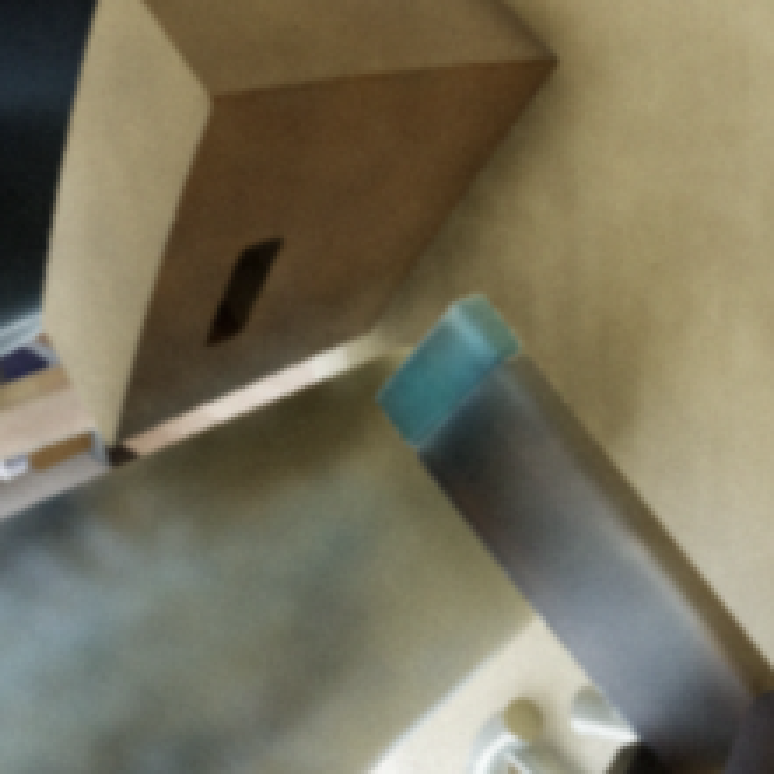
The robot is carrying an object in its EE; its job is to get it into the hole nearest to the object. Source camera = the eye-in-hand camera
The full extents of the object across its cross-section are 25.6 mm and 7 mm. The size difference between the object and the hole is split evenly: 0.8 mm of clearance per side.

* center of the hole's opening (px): (241, 295)
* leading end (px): (423, 345)
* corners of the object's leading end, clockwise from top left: (454, 298), (484, 288), (398, 385), (368, 399)
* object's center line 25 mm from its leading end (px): (525, 479)
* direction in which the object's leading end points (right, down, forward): [-0.61, -0.78, 0.11]
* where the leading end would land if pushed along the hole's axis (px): (322, 212)
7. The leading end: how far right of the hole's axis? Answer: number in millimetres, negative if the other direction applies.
19
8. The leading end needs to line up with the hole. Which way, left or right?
left
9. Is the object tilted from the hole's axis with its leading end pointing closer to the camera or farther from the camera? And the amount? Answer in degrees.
1 deg closer
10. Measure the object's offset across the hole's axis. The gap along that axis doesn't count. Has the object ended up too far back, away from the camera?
No
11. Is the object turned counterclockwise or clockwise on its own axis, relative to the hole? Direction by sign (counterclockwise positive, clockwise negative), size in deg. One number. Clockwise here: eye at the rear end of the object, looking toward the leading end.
-6
